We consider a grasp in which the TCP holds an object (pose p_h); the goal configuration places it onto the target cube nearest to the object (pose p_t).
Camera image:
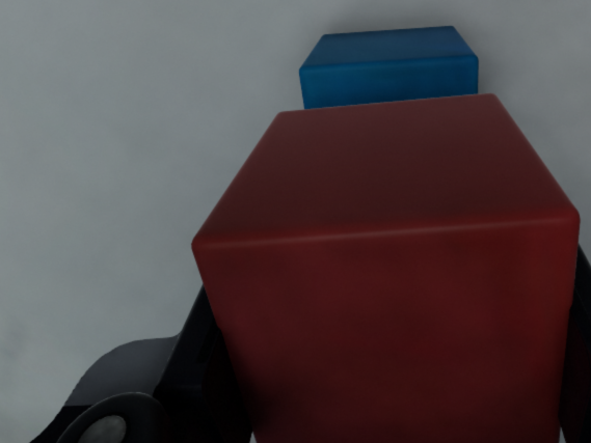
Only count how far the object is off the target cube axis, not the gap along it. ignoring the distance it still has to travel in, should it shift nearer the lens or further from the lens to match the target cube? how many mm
nearer the lens, 2.3 mm

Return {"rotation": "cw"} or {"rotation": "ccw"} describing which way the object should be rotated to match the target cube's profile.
{"rotation": "cw"}

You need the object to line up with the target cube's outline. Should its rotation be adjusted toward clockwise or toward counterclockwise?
It should be adjusted toward clockwise.
